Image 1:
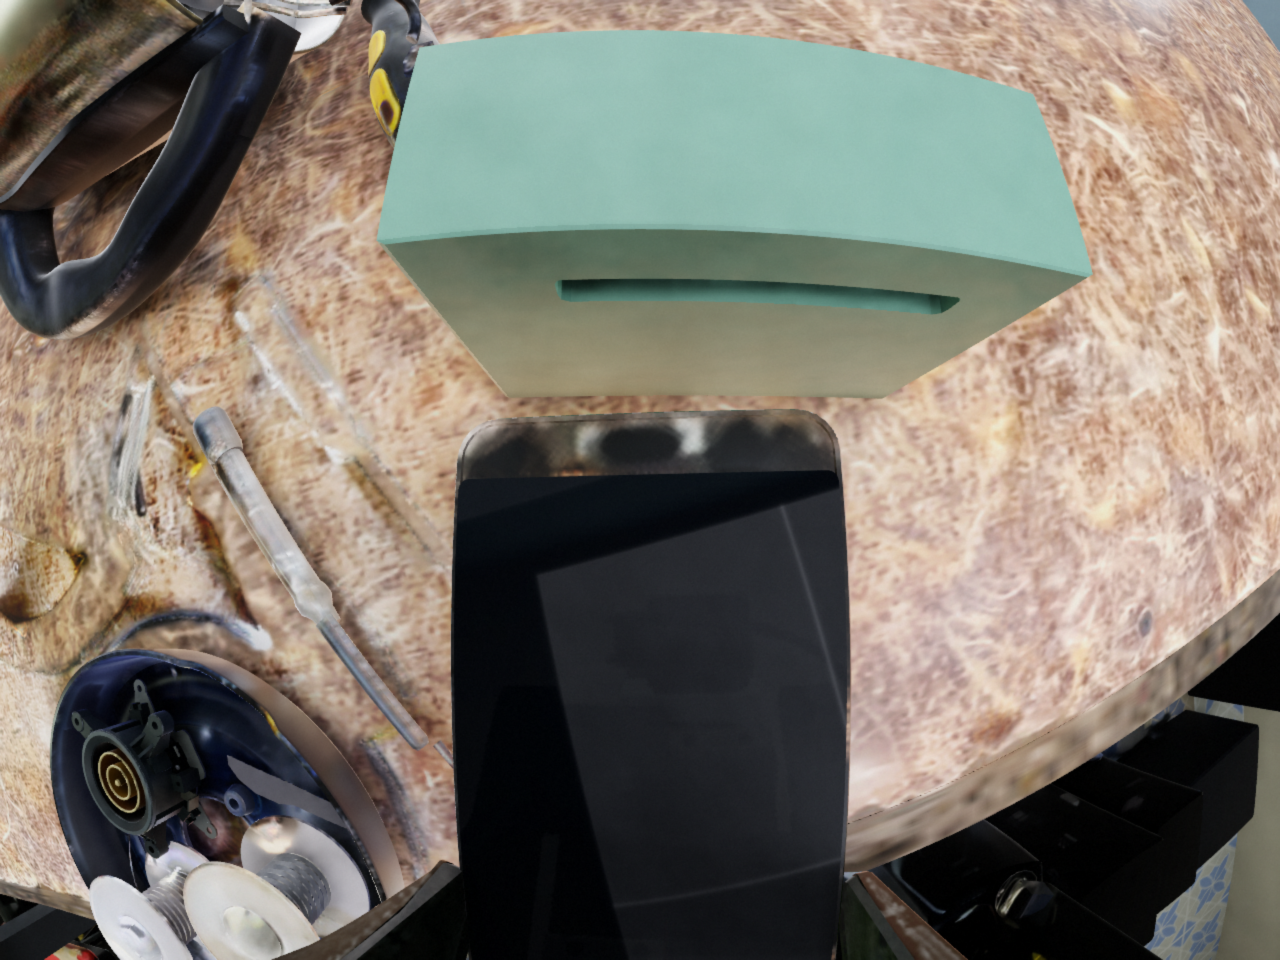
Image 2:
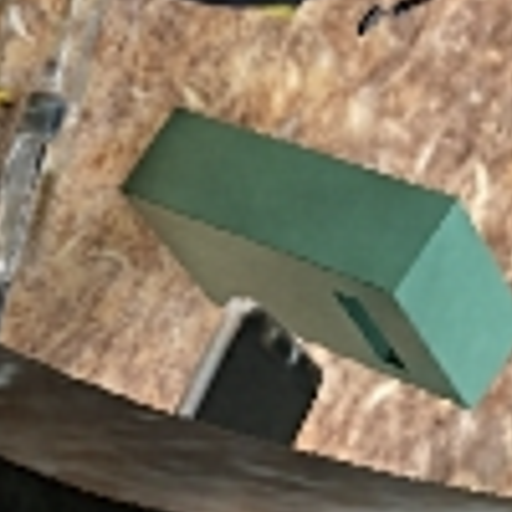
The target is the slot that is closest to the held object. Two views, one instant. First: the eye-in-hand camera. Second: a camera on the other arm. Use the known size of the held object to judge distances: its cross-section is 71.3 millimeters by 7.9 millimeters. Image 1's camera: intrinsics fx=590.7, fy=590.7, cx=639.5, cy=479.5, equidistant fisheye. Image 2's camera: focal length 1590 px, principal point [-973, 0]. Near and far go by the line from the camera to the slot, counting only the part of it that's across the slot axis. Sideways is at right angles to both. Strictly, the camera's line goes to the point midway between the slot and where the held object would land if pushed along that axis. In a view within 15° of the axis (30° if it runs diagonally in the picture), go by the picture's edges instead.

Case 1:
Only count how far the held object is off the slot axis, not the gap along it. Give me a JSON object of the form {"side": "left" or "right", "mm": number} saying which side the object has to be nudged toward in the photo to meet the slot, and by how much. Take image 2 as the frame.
{"side": "right", "mm": 22.2}

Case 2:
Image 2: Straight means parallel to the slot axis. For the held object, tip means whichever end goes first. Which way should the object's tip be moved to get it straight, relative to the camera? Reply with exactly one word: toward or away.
toward

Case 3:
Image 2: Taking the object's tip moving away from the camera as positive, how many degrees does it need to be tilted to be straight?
-3°

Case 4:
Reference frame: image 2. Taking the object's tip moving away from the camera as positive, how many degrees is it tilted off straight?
3°

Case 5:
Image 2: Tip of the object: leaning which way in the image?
Left

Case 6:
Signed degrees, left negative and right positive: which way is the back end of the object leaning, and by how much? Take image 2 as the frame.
+6°

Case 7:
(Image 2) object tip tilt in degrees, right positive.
-6
